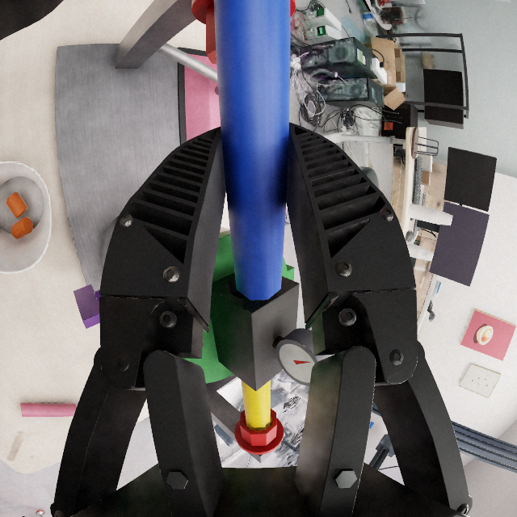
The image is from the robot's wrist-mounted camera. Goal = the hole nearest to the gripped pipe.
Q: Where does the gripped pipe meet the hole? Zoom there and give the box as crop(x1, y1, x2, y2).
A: crop(130, 90, 430, 390)
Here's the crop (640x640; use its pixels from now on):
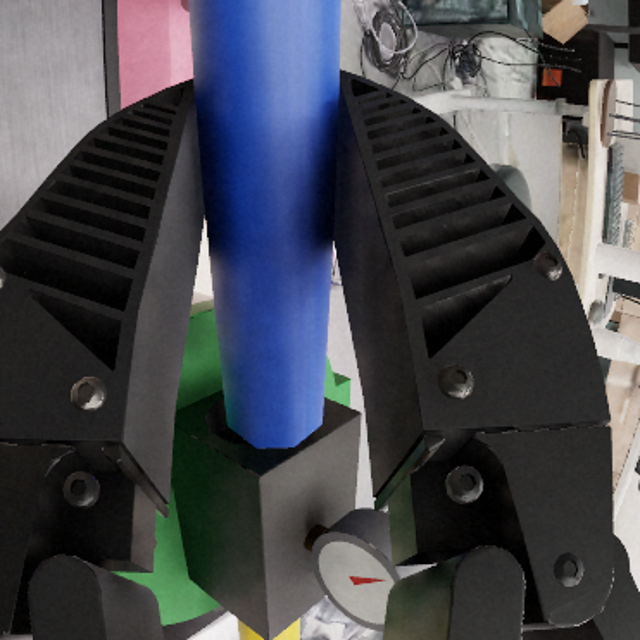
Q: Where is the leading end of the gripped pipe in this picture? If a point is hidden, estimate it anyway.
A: (274, 415)
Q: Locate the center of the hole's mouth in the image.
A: (261, 415)
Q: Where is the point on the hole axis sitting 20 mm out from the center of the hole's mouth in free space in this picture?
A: (258, 346)
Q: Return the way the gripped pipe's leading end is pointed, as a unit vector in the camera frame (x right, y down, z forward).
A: [0.02, 0.75, 0.66]
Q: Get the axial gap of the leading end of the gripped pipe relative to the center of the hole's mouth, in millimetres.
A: 6.9
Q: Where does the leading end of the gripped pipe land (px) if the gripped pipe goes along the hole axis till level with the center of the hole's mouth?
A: (275, 438)
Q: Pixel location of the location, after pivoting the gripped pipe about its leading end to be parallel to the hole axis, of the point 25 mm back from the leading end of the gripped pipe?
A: (272, 317)
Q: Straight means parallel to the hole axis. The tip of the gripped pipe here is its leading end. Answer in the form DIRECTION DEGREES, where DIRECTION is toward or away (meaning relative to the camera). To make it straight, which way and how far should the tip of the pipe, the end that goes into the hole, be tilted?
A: toward 16
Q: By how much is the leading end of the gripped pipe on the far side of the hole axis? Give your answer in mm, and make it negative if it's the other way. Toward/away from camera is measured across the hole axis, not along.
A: -11.6
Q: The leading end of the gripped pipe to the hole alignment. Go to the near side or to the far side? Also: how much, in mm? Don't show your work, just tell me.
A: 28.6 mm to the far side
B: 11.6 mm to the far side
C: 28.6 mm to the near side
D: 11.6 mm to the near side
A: B
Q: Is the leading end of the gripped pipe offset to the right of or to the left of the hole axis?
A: Right
